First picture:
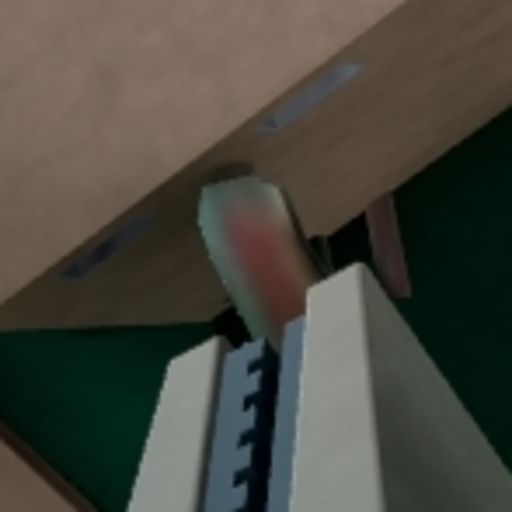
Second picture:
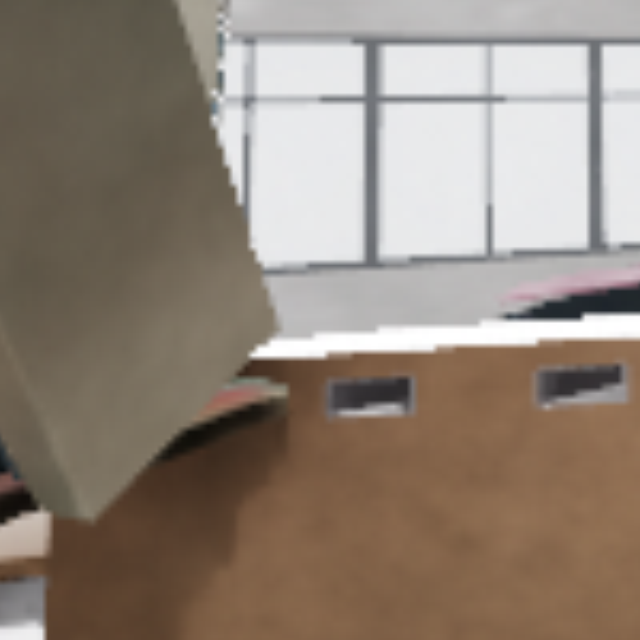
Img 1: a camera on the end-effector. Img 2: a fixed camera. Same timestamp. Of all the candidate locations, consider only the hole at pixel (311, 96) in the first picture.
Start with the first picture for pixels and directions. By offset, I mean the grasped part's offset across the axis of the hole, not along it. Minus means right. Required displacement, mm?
-8.3 mm

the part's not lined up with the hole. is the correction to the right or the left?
to the right

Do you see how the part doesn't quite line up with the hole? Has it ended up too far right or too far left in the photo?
It's ended up too far left.

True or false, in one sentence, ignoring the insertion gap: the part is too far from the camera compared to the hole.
True, it is too far from the camera.

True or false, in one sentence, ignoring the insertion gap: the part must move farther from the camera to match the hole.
False, it must not move farther from the camera.

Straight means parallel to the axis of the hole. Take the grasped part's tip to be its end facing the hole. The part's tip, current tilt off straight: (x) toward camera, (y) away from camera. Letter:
x

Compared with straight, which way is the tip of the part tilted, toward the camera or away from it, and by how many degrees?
Toward the camera, 8°

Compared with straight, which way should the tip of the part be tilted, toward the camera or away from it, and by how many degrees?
Away from the camera, 8°
